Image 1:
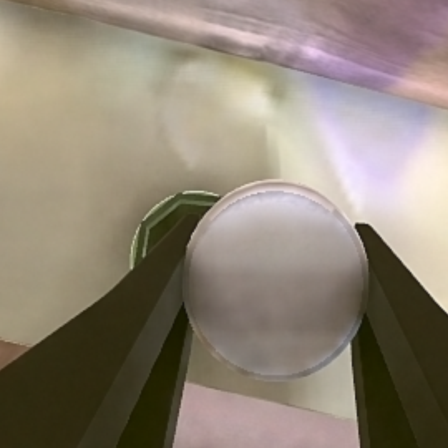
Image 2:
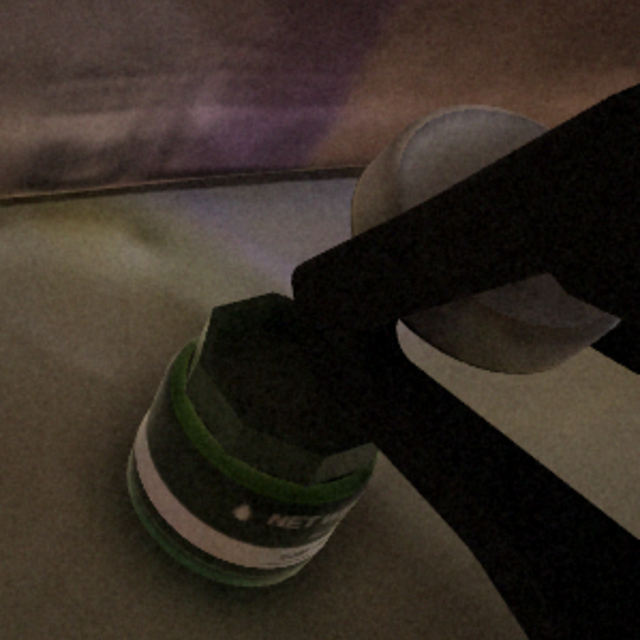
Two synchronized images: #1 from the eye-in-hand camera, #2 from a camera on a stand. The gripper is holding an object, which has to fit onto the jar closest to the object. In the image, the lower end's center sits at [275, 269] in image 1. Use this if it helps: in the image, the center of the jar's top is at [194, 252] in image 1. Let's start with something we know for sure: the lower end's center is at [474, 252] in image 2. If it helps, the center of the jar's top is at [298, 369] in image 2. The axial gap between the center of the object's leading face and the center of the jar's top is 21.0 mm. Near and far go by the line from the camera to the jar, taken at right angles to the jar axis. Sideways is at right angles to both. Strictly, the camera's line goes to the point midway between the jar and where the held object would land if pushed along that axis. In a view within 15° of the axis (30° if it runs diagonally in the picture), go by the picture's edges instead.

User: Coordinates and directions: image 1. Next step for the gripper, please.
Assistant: Swing the object's back end 7° right and 12° up in the image, pivoting on its lower end. Shift the object 0.0150 m left and 0.0043 m up in the image. Then slide it straight on.
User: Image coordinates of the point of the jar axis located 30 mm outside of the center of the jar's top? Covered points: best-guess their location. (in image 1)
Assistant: [192, 238]
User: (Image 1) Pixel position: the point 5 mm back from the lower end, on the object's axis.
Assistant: [275, 274]
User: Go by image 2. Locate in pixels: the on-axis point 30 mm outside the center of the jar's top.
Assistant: [394, 202]
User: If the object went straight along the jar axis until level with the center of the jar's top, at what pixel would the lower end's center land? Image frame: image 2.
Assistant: [402, 362]
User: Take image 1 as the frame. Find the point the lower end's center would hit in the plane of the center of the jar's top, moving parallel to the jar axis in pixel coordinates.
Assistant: [262, 273]
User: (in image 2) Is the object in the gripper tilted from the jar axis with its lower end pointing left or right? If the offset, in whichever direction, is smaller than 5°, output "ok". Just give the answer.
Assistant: Left
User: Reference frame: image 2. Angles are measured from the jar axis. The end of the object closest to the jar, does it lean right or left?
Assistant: It leans left.
